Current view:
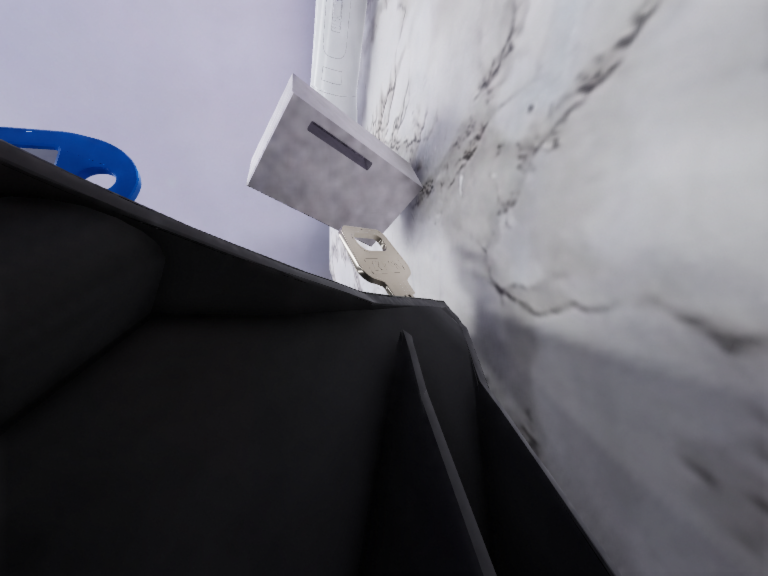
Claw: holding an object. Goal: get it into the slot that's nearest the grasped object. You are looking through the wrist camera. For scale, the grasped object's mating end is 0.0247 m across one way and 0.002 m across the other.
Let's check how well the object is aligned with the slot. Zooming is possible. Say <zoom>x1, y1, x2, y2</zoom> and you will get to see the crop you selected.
<zoom>210, 50, 480, 320</zoom>
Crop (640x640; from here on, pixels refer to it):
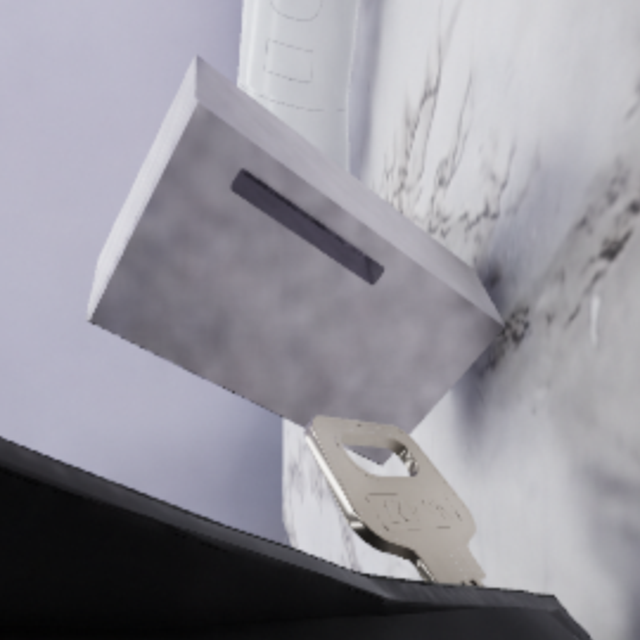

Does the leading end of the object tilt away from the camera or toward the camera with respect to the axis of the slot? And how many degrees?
Toward, 24 degrees

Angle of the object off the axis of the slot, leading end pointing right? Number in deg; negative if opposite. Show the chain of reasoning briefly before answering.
Leading end at (354, 424)
20 mm back along its center line: (433, 543)
If it were straight, that would be at (379, 527)
The difference has a component of 50.4 px right
At about 8.21 px/mm, that's 50.4 / 8.21 = 6.1 mm
Its tail end leans asin(6.1 / 20) = 18° that way, so its leading end points left
Answer: -18

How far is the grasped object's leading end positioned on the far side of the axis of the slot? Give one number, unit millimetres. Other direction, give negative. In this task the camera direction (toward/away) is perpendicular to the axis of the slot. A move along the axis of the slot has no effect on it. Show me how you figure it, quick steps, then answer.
Leading end at (354, 424), slot at (312, 231)
Gap along the axis ≈ 33.4 mm
Pushed straight in, it lands at (325, 304)
Its miss has a component of 74.0 px away from the camera
Scale that way ≈ 6.19 px/mm
Offset = 74.0 / 6.19 = 12.0 mm
Answer: 12.0
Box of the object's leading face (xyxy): [296, 412, 403, 434]
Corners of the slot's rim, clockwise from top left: (241, 166), (386, 268), (373, 286), (229, 188)
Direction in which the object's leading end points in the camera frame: [-0.52, -0.81, 0.26]
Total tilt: 30 degrees
